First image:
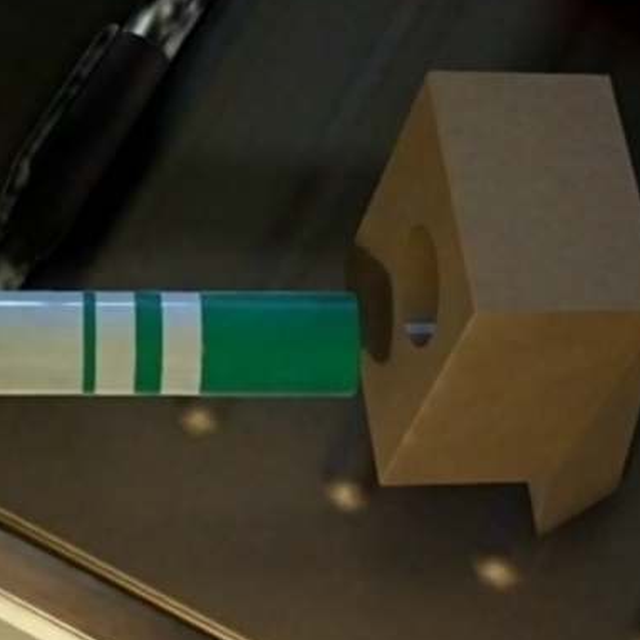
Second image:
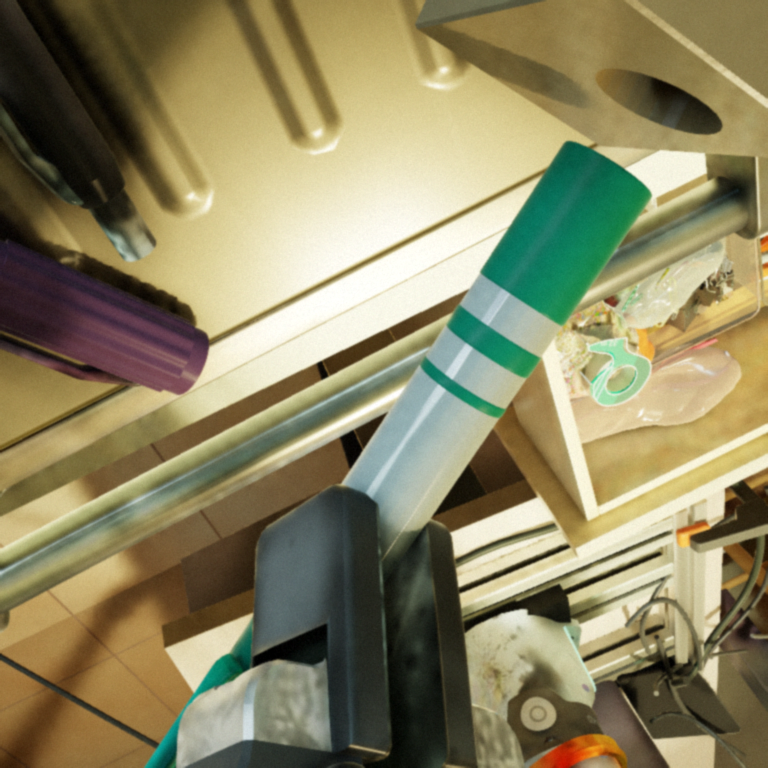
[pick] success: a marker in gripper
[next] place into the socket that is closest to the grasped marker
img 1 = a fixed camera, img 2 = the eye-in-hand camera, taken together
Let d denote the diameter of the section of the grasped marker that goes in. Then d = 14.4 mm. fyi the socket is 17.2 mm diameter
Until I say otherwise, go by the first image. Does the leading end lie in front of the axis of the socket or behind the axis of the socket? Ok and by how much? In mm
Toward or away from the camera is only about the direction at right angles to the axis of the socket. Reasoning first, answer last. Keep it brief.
The first image: leading end at (353,344), socket at (419,286)
The second image: leading end at (609,168), socket at (657,102)
Let g be the gap along the axis, d the offset away from the first image's camera, and s the offset downward in the first image
s ≈ 8.0 mm
In the first image it looks 9.2 mm out along the axis: 0.95 g + 0.31 d = 9.2
In the second image it looks -1.9 mm across the axis (right is positive): -0.9 d + 0.44 s = -1.9
Solving: g = 7.7 mm, d = 6.0 mm
Final answer: behind, 6.0 mm
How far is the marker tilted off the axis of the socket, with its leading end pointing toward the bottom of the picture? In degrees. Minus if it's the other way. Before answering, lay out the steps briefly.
Leading end at (353,344)
30 mm back along its center line: (139,343)
If it were straight, that would be at (142,346)
The difference has a component of 2.8 px toward the top of the picture
At about 7.27 px/mm, that's 2.8 / 7.27 = 0.4 mm
Its back end leans asin(0.4 / 30) = 1° that way, so its leading end points toward the bottom of the picture
Final answer: +1
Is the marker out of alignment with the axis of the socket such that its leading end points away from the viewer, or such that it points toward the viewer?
toward
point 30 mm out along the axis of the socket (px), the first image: (207,286)
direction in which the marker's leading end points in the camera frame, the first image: [0.99, 0.01, 0.11]
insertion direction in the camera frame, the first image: [0.97, -0.01, 0.25]
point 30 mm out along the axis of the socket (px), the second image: (549,315)
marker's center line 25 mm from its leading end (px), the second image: (508,317)
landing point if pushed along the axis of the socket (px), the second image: (635,116)
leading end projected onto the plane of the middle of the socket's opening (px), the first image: (406,343)
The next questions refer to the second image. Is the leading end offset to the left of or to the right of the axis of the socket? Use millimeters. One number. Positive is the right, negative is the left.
-1.8
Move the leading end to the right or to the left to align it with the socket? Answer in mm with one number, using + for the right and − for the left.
+1.8
